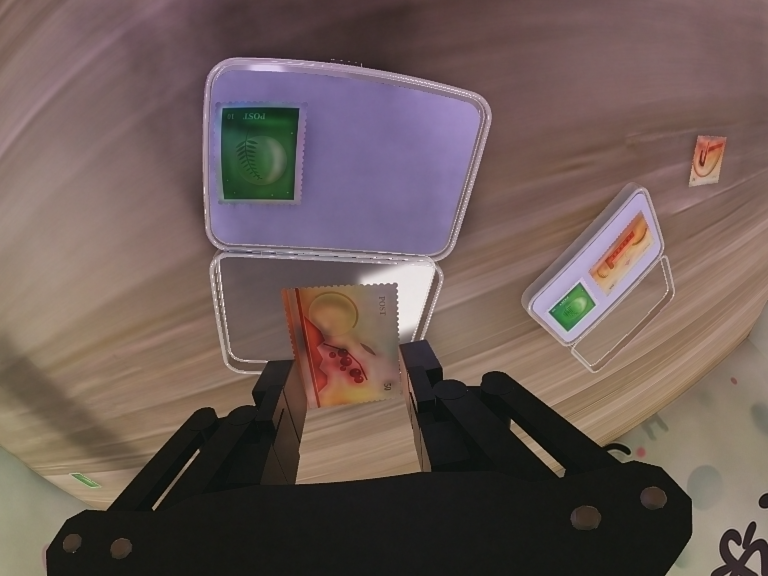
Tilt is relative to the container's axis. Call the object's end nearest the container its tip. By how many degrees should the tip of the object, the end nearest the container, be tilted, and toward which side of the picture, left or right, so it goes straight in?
5° to the left

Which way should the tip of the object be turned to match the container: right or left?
Left

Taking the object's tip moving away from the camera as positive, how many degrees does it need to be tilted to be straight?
-13°

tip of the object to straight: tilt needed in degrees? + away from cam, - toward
-13°

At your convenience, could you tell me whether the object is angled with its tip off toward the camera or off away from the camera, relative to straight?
Away

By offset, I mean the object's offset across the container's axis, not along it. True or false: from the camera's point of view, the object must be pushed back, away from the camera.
False
